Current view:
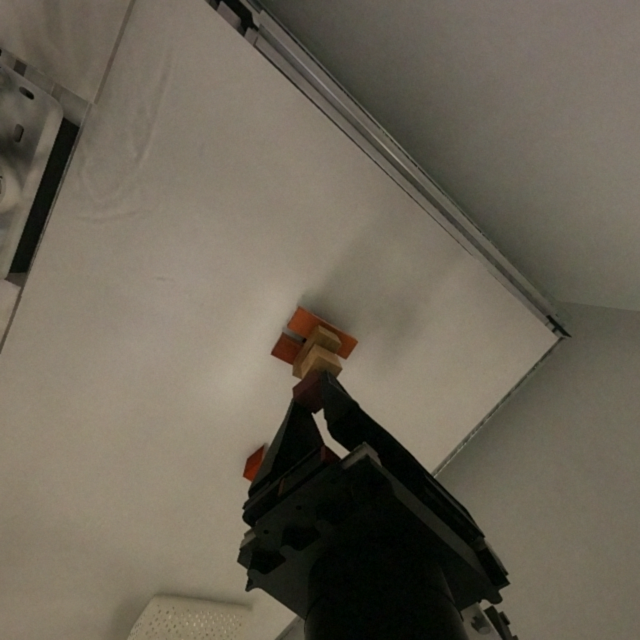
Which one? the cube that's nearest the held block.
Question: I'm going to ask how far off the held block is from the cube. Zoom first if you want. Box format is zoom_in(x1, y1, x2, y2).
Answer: zoom_in(260, 360, 360, 460)
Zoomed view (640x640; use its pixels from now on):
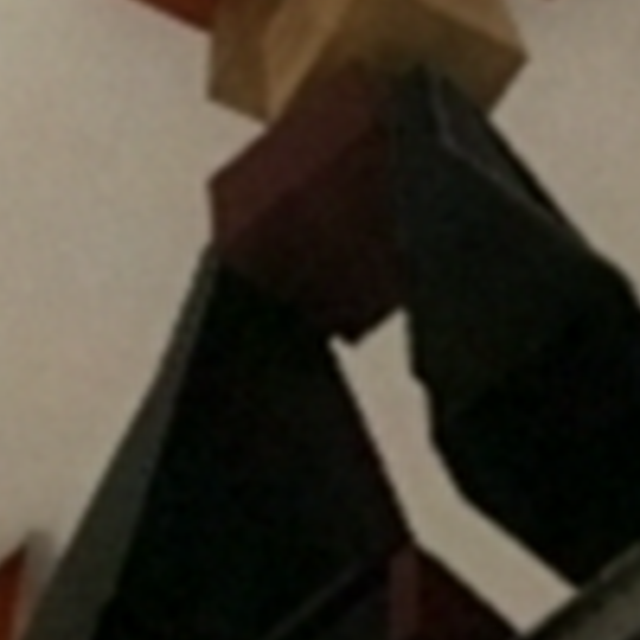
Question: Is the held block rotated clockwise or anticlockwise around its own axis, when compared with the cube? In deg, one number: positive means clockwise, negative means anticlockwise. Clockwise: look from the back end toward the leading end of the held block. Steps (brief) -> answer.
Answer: Across its leading end, its midline runs from (272, 226) to (420, 106)
Matched to the cube, that would run from (294, 237) to (399, 93)
So it's rolled about 16° clockwise
Final answer: 16
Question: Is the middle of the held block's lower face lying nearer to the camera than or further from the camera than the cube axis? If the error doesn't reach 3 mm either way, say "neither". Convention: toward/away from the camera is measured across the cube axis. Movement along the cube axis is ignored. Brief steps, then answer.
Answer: Leading end at (345, 167), cube at (401, 94)
Gap along the axis ≈ 4.4 mm
Pushed straight on, it lands at (342, 149)
Its miss has a component of 41.3 px further from the camera
Scale that way ≈ 5.82 px/mm
Offset = 41.3 / 5.82 = 7.1 mm
Final answer: further
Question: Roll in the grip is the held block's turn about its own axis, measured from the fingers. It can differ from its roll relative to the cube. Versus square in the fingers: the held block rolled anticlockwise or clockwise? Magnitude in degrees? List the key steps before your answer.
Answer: Across its leading end, its midline runs from (272, 226) to (420, 106)
Square in the fingers, that would run from (275, 228) to (417, 104)
So it's rolled about 2° clockwise
Final answer: clockwise, 2°
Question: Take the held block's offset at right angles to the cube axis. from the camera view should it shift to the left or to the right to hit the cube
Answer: to the right
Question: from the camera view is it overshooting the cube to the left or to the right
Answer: to the left
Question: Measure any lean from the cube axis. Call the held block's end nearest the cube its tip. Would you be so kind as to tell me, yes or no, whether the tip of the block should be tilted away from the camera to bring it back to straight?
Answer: Yes
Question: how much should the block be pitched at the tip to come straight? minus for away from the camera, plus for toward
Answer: -8°
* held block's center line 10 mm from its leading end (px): (356, 217)
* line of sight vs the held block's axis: 43°
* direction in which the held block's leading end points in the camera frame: [-0.18, -0.39, 0.90]
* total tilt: 8°
